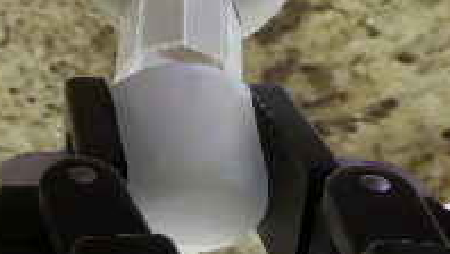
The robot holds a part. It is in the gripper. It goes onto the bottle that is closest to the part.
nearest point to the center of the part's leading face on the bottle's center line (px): (176, 105)
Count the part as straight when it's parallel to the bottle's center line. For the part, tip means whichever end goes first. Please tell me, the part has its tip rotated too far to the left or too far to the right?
Too far to the left.
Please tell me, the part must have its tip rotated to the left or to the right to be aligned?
To the right.
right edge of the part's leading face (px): (254, 108)
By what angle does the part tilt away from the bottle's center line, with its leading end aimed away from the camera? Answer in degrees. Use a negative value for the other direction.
-6
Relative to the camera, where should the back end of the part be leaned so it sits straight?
Toward the camera
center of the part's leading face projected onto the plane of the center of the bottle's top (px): (175, 94)
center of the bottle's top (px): (177, 86)
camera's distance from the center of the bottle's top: 17.3 cm
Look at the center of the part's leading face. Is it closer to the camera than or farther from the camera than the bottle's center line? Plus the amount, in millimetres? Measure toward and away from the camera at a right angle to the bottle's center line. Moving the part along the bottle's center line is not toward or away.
farther, 1.9 mm
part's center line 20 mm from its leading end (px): (187, 206)
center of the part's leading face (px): (174, 112)
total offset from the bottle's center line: 1.9 mm
